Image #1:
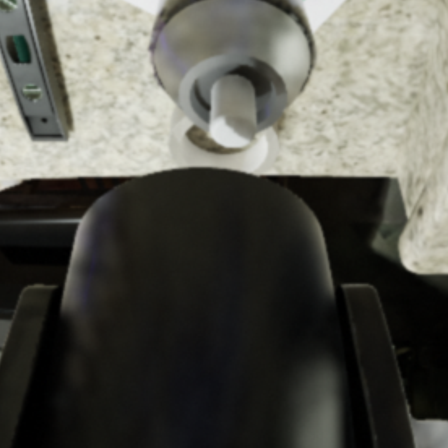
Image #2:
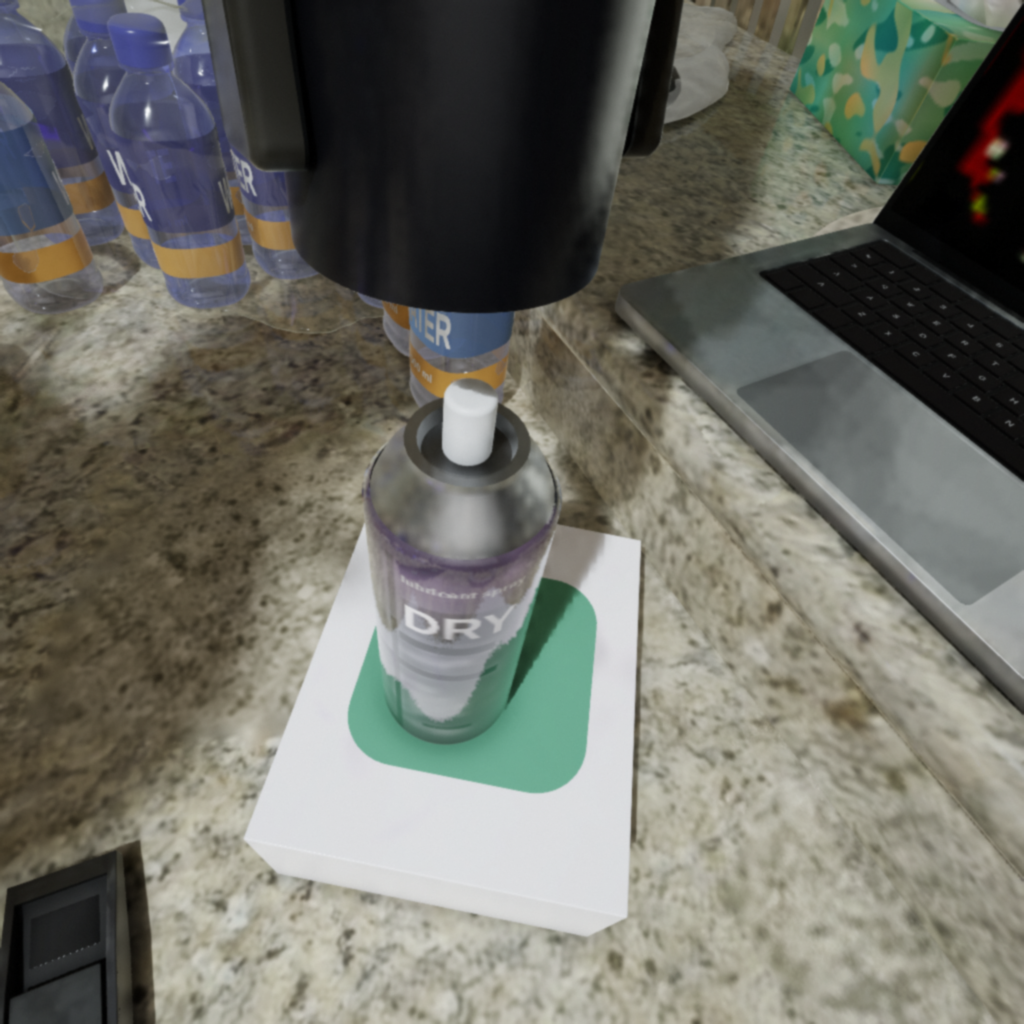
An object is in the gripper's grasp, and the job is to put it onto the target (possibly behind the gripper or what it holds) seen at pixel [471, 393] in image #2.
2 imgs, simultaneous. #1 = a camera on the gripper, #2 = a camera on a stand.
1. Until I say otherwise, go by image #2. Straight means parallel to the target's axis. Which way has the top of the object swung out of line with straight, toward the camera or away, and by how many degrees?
Away from the camera, 7°

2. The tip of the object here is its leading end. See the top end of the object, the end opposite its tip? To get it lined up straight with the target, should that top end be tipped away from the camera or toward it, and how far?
Toward the camera, 7 degrees.

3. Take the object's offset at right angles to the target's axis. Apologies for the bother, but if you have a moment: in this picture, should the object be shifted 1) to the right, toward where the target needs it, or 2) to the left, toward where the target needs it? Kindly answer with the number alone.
1

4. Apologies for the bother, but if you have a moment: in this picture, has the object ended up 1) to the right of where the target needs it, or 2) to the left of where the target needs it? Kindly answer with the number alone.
2

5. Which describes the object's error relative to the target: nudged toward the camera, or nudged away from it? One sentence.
It's nudged toward the camera.

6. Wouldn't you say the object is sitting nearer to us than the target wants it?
Yes
